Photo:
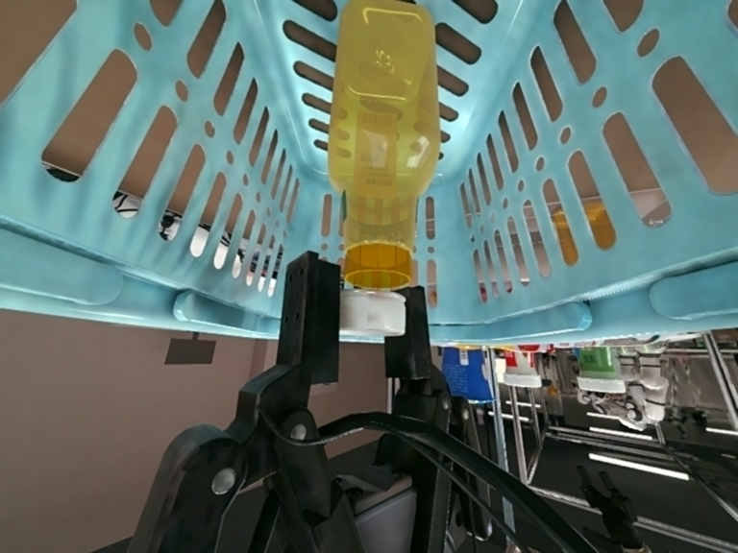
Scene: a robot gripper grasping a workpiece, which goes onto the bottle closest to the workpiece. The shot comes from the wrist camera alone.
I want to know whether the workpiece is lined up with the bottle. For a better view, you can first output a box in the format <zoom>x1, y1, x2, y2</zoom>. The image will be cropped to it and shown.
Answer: <zoom>310, 240, 480, 410</zoom>
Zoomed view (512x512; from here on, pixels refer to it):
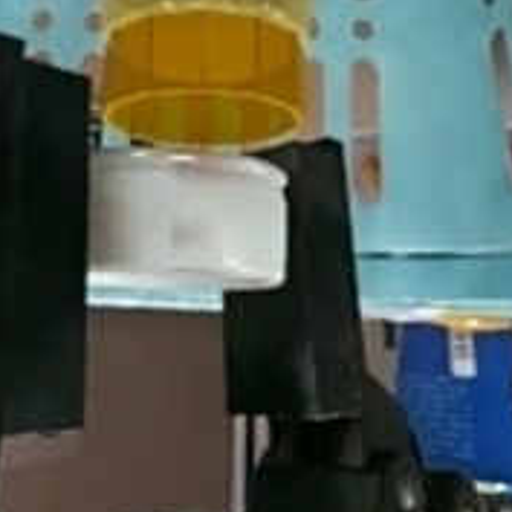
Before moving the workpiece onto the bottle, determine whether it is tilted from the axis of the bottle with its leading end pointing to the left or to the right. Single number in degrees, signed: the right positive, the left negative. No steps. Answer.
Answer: 0
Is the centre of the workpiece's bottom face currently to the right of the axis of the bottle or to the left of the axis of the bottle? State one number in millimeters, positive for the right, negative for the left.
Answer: -6
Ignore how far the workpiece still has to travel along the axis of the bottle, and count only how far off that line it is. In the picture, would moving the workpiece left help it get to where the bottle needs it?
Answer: No
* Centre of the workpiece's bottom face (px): [164, 174]
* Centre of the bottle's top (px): [202, 122]
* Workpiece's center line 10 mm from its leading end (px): [161, 236]
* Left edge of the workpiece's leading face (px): [44, 170]
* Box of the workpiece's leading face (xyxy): [42, 145, 285, 196]
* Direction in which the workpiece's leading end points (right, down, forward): [0.03, -0.96, 0.29]
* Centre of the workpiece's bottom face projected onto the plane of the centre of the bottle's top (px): [166, 125]
